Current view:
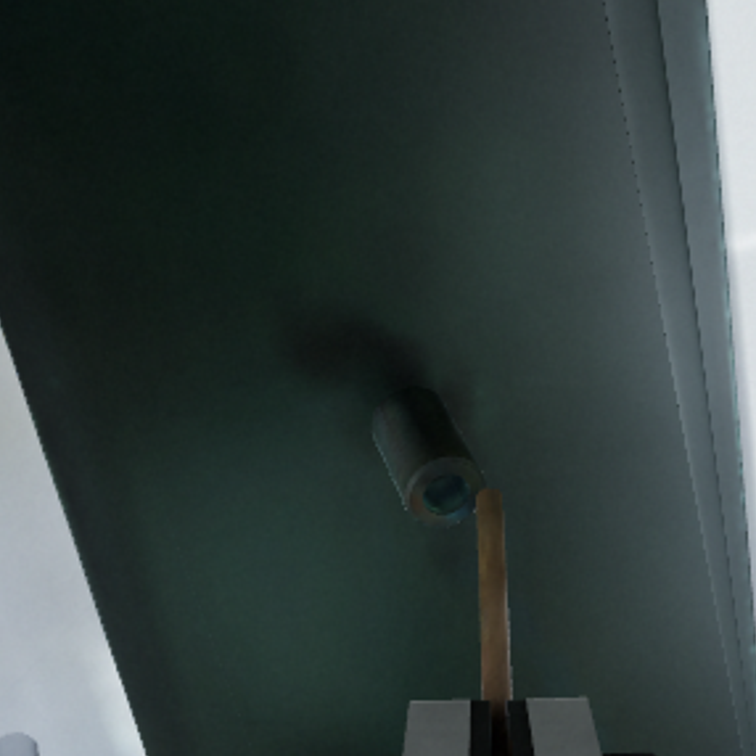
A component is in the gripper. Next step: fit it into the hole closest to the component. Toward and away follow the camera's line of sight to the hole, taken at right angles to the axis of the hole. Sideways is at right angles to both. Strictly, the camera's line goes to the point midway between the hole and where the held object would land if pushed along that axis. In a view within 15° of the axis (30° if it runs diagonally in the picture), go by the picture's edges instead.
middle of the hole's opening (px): [446, 494]
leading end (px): [489, 496]
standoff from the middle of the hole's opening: 1 mm
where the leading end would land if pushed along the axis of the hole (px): [487, 492]
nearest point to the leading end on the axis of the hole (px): [448, 498]

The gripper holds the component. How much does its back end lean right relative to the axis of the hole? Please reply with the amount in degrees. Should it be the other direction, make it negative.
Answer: -16

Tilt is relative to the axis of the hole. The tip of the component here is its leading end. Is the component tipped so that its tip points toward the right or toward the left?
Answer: Its tip points toward the right.

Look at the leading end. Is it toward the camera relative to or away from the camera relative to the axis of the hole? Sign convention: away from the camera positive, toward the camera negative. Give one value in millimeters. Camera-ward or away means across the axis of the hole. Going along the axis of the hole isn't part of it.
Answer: +2
